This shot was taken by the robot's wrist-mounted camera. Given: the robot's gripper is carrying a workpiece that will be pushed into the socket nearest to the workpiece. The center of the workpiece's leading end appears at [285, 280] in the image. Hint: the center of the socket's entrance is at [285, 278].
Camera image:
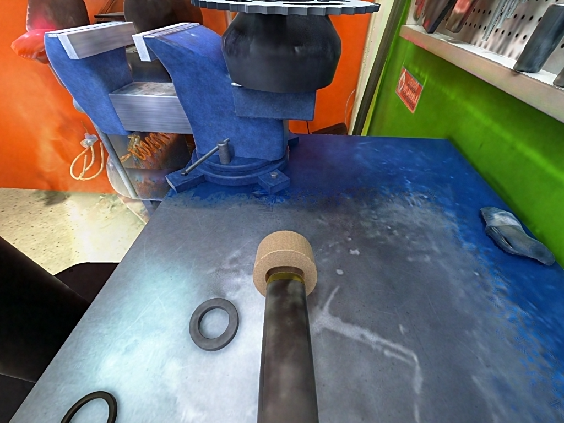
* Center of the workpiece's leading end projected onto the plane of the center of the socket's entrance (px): [285, 280]
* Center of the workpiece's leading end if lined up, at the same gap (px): [285, 278]
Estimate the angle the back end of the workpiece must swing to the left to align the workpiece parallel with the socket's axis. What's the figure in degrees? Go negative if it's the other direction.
0
